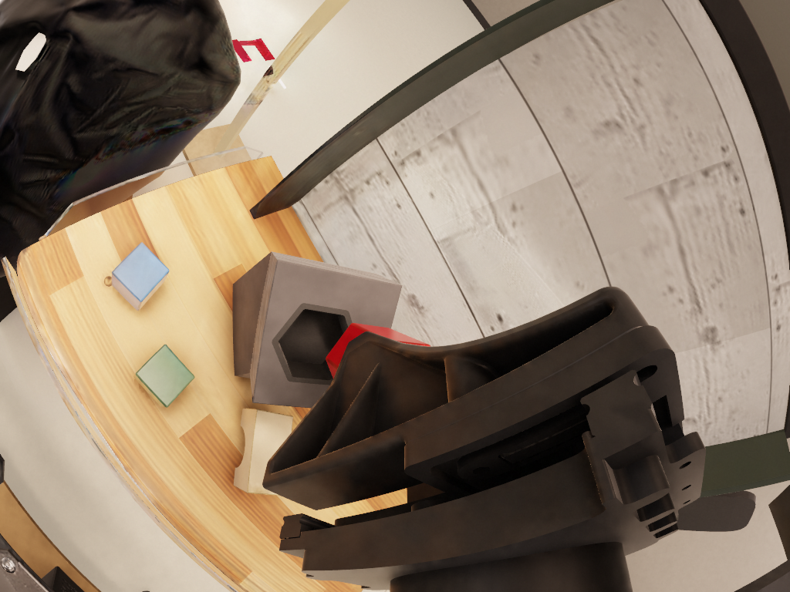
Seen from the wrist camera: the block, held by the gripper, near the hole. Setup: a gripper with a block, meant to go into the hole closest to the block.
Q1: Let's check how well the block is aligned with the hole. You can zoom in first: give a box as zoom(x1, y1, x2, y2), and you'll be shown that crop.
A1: zoom(230, 230, 490, 490)
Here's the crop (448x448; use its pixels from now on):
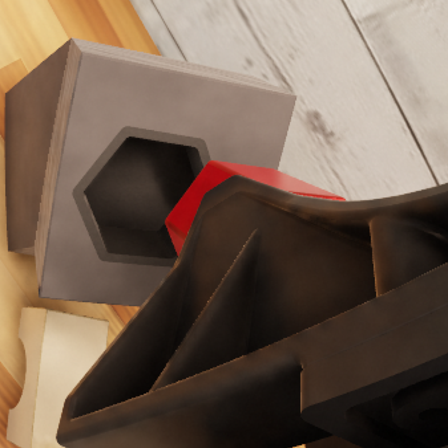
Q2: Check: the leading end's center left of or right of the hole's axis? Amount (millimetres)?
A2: right, 19 mm
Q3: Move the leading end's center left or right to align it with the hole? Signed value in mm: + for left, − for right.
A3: +19
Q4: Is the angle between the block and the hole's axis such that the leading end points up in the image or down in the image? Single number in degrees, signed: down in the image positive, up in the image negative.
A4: +5.8
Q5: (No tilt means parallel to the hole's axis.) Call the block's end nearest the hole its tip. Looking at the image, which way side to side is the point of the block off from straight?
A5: Left
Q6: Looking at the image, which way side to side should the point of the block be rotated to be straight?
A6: Right
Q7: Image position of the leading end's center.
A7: [231, 224]
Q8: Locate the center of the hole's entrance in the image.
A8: [151, 200]
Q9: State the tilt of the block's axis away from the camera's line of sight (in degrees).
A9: 28.6 degrees
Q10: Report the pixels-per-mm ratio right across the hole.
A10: 3.0
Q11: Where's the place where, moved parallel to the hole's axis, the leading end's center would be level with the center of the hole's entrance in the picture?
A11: [206, 195]
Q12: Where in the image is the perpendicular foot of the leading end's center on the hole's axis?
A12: [169, 230]
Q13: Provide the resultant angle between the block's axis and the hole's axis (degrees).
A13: 7.5 degrees
